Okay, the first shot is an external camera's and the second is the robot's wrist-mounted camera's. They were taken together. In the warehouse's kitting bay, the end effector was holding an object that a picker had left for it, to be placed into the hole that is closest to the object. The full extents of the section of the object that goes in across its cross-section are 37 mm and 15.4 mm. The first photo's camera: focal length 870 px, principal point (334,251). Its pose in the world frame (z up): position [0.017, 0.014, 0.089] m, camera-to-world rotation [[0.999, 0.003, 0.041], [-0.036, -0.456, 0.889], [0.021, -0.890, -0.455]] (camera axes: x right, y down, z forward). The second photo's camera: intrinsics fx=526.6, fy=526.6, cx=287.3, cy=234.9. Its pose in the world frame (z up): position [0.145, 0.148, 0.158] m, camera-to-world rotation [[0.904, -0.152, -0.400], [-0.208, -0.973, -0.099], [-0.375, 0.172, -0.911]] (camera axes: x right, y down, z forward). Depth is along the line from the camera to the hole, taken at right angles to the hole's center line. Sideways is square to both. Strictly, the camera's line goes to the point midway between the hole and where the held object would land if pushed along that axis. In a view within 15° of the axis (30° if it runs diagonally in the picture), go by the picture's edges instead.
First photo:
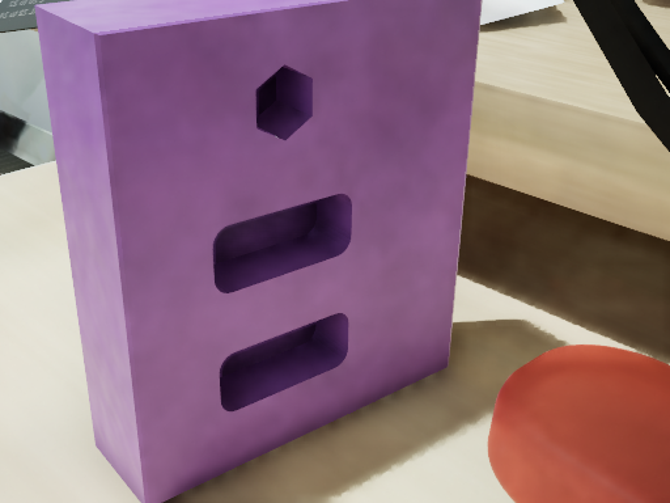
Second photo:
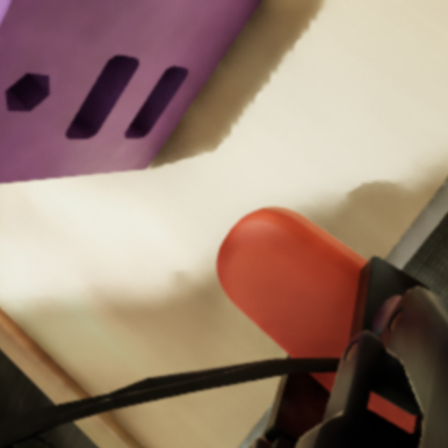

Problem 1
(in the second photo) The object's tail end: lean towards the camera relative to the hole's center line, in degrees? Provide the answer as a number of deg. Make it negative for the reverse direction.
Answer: 0

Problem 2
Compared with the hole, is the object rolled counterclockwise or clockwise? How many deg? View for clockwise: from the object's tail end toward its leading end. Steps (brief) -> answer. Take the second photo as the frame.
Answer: Across its leading end, its midline runs from (218,253) to (246,210)
Matched to the hole, that would run from (219,253) to (246,210)
So it's rolled about 1° clockwise
Final answer: 1° clockwise

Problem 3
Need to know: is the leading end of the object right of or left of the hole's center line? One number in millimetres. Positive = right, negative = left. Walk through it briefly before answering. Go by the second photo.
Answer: Leading end at (232,232), hole at (102,99)
Gap along the axis ≈ 69.5 mm
Pushed straight in, it lands at (102,98)
Its miss has a component of 1.1 px right
Scale that way ≈ 2.75 px/mm
Offset = 1.1 / 2.75 = 0.4 mm
Final answer: +0.4

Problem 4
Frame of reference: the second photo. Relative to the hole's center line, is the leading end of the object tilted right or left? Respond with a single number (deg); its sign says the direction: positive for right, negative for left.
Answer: -7

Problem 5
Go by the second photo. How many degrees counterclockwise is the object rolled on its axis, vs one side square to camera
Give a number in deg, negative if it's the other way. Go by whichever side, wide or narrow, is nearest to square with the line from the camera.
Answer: +24
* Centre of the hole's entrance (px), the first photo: (286,241)
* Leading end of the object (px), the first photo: (519,388)
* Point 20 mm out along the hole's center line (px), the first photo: (340,276)
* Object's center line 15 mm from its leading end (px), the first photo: (595,432)
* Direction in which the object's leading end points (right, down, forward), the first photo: [-0.69, -0.38, 0.61]
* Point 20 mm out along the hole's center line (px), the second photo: (138,136)
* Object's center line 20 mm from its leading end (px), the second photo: (277,268)
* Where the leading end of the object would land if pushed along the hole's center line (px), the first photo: (287,241)
